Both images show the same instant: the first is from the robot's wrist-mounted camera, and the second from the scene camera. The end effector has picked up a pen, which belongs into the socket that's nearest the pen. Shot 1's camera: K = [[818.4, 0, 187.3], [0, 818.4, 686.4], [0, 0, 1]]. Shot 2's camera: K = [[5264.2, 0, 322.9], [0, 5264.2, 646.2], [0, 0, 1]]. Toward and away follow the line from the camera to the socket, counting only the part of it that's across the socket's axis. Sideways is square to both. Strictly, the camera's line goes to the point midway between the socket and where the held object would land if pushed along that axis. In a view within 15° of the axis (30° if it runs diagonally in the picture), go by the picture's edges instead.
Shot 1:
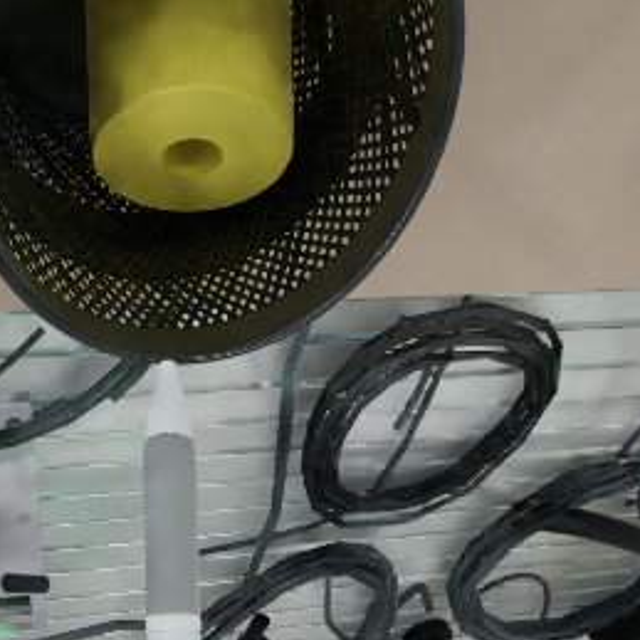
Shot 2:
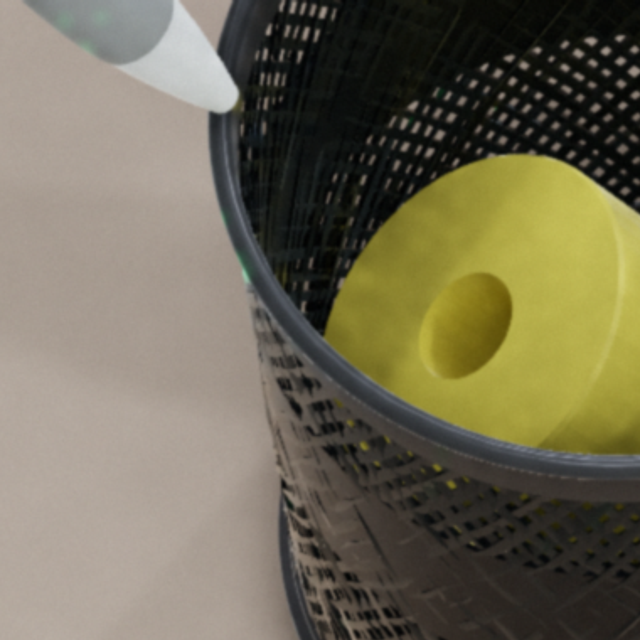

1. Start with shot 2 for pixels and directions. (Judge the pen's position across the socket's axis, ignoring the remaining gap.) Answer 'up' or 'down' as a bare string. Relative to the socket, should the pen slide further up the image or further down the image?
down
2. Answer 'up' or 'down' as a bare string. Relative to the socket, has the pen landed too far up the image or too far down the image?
up
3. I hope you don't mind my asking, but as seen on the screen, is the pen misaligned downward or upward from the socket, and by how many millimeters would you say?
Upward, 5.4 mm
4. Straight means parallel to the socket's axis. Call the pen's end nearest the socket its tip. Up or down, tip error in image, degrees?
Down 4°
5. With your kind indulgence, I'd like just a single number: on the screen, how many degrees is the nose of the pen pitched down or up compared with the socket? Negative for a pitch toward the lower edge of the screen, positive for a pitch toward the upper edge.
-4°
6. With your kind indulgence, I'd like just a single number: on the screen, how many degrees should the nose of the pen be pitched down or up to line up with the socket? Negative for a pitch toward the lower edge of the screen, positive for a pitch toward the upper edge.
+4°
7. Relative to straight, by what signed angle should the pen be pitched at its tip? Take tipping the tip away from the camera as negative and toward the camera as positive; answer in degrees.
+2°
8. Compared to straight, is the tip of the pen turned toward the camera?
No
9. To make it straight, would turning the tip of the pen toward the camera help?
Yes
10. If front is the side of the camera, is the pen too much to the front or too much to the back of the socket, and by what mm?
Too much to the back, 4.1 mm.
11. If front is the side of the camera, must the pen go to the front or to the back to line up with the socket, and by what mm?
To the front, 4.1 mm.
